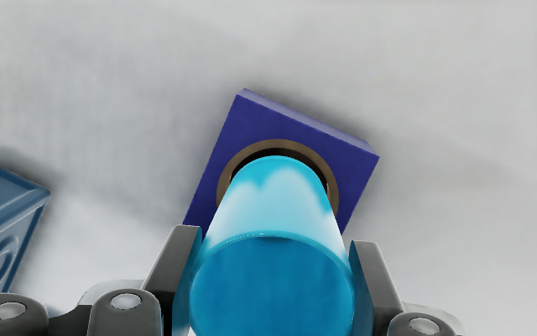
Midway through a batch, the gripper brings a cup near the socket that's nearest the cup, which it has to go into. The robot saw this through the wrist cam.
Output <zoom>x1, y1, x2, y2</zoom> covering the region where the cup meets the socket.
<zoom>150, 86, 400, 336</zoom>
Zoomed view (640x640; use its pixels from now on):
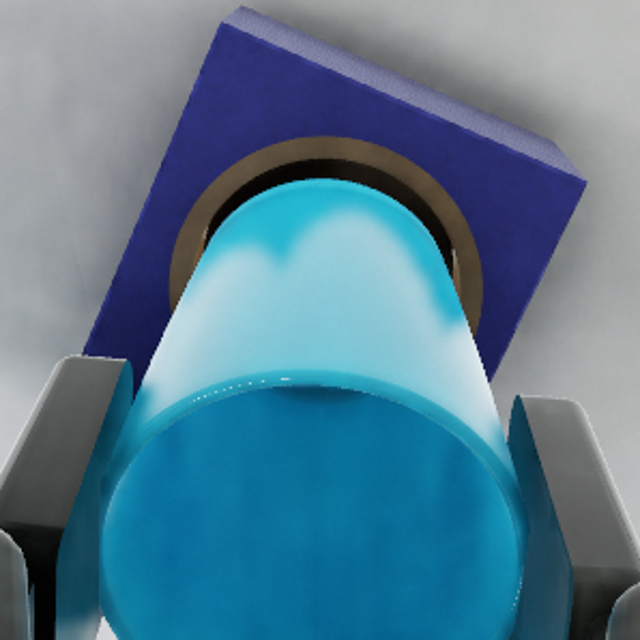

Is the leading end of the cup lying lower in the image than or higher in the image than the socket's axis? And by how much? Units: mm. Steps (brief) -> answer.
Leading end at (323, 290), socket at (325, 291)
Gap along the axis ≈ 7.9 mm
Pushed straight in, it lands at (324, 274)
Its miss has a component of 17.2 px up in the image
Scale that way ≈ 7.51 px/mm
Offset = 17.2 / 7.51 = 2.3 mm
=> Higher, 2.3 mm

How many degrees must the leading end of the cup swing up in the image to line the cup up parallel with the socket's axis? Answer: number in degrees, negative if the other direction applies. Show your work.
Leading end at (323, 290)
50 mm back along its center line: (309, 542)
If it were straight, that would be at (309, 432)
The difference has a component of 115.3 px down in the image
At about 10.37 px/mm, that's 115.3 / 10.37 = 11.1 mm
Its back end leans asin(11.1 / 50) = 13° that way, so its leading end points up in the image
=> -13

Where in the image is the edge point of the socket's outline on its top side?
(325, 158)

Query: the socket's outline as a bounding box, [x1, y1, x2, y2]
[191, 159, 459, 418]

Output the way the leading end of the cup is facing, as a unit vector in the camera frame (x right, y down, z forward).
[0.04, -0.41, 0.91]

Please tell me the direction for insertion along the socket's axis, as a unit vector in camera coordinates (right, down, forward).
[0.04, -0.20, 0.98]

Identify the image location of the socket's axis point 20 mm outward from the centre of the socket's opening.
(321, 335)

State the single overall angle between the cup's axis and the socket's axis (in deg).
13°
